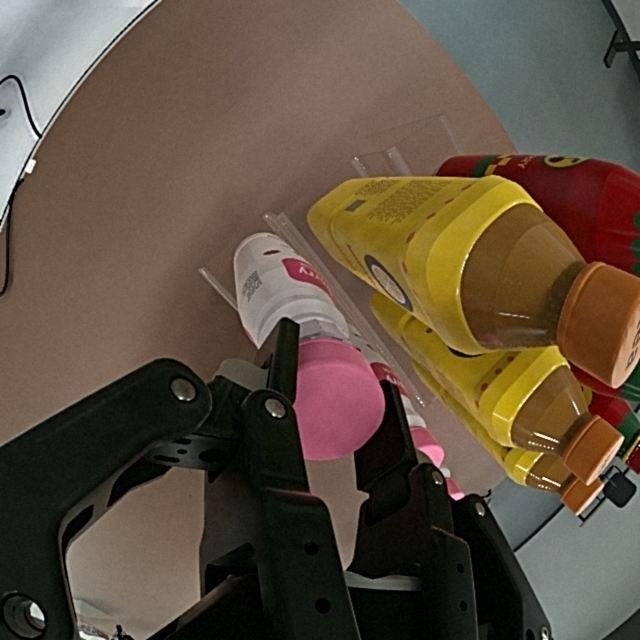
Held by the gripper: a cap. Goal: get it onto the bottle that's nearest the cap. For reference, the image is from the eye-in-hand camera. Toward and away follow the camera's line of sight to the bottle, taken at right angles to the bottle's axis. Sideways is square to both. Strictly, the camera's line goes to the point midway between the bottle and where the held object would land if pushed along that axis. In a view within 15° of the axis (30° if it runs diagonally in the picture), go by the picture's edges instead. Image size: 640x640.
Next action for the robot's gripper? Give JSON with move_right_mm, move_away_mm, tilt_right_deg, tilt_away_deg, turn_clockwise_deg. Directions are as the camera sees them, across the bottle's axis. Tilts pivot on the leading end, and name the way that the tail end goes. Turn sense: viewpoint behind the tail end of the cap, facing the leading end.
{"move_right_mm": 2.9, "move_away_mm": 1.4, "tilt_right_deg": 6, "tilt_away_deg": 8, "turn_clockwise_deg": 0}
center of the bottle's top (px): (319, 370)
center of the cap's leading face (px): (319, 387)
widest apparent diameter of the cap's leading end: 108 px
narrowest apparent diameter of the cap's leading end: 92 px
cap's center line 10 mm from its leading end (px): (322, 401)
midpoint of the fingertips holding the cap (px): (327, 372)
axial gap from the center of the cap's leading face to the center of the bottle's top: 11 mm
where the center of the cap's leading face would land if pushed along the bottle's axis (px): (311, 370)
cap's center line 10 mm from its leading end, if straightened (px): (327, 403)
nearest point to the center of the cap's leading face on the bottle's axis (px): (327, 386)
